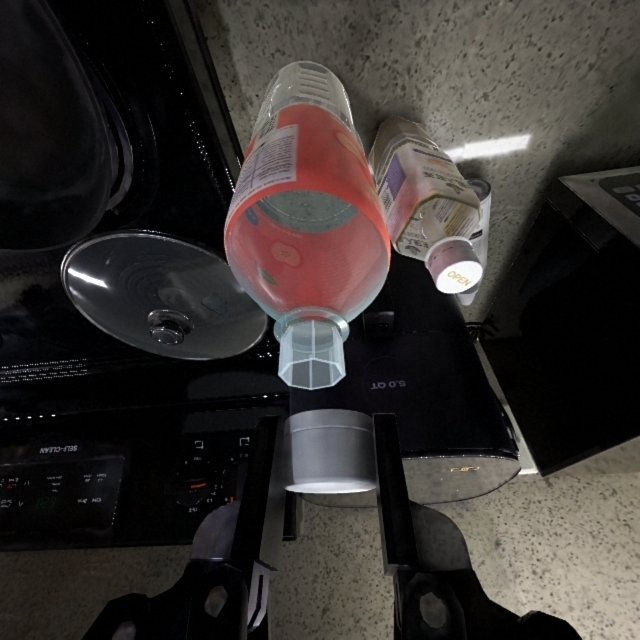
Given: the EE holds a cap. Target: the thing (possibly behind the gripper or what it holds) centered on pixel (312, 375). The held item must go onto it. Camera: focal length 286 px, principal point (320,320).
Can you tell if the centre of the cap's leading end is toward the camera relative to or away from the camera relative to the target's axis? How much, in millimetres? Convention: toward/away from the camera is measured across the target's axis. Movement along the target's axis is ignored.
away, 2.5 mm
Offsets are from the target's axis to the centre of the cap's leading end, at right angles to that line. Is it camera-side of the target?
No.
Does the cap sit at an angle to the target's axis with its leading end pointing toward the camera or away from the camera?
toward
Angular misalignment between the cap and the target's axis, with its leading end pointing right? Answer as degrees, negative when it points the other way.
+1
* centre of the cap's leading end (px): (329,422)
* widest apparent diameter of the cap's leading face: 89 px
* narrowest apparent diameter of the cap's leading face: 26 px
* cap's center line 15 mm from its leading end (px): (330,470)
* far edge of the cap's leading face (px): (328,434)
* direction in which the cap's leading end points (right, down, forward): [-0.01, -0.81, 0.59]
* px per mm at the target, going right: 2.6
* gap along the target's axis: 17.6 mm
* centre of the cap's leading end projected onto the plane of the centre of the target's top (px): (326,377)
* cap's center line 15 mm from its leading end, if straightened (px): (331,469)
